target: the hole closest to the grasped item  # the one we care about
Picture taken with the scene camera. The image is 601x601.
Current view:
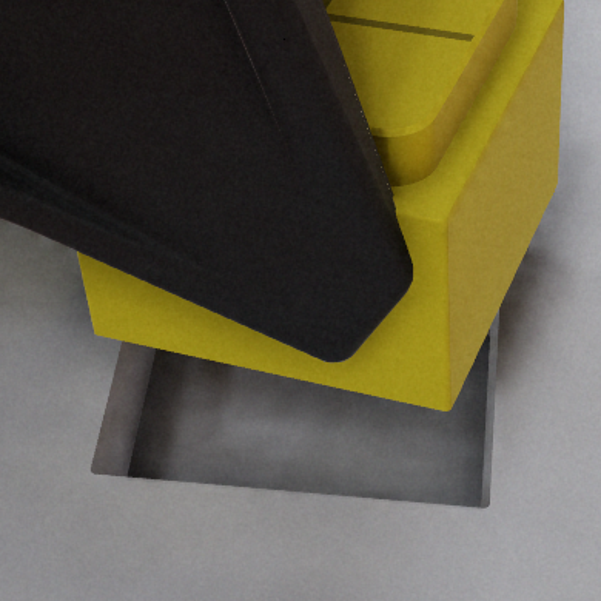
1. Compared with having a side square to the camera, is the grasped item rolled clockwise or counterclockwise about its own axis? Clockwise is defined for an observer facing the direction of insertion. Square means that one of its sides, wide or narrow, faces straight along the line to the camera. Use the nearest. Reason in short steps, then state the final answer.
Across its lower end, its midline runs from (171, 224) to (508, 290)
Square to the camera, that would run from (154, 270) to (514, 241)
So it's rolled about 24° clockwise
Final answer: clockwise
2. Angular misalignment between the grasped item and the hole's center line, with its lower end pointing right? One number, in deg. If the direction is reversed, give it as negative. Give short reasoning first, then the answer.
Lower end at (334, 256)
10 mm back along its center line: (327, 163)
If it were straight, that would be at (336, 170)
The difference has a component of 9.2 px left
At about 11.94 px/mm, that's 9.2 / 11.94 = 0.8 mm
Its rear end leans asin(0.8 / 10) = 5° that way, so its lower end points right
Final answer: 5
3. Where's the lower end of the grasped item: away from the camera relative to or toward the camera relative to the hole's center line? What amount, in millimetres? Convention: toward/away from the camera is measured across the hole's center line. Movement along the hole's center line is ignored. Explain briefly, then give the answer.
Lower end at (334, 256), hole at (309, 343)
Gap along the axis ≈ 6.5 mm
Pushed straight in, it lands at (333, 308)
Its miss has a component of 36.1 px away from the camera
Scale that way ≈ 8.07 px/mm
Offset = 36.1 / 8.07 = 4.5 mm
Final answer: away, 4.5 mm
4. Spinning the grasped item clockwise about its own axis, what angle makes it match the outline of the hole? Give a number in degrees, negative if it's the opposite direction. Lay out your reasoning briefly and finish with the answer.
Across its lower end, its midline runs from (171, 224) to (508, 290)
Matched to the hole, that would run from (157, 253) to (516, 259)
So it's rolled about 15° clockwise
Final answer: -15
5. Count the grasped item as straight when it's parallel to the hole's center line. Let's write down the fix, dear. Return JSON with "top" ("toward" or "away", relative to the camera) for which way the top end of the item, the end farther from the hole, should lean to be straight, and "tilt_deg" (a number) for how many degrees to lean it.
{"top": "toward", "tilt_deg": 6}
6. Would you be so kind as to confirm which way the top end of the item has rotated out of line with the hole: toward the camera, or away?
Away
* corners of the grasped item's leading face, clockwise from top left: (241, 128), (559, 182), (449, 414), (92, 335)
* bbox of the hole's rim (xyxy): [89, 203, 503, 508]
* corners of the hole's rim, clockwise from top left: (156, 203), (503, 230), (489, 508), (89, 473)
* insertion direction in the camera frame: [-0.01, 0.65, 0.76]
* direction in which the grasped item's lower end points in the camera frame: [0.07, 0.72, 0.69]
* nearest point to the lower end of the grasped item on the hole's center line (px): (310, 292)
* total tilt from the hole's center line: 7 degrees
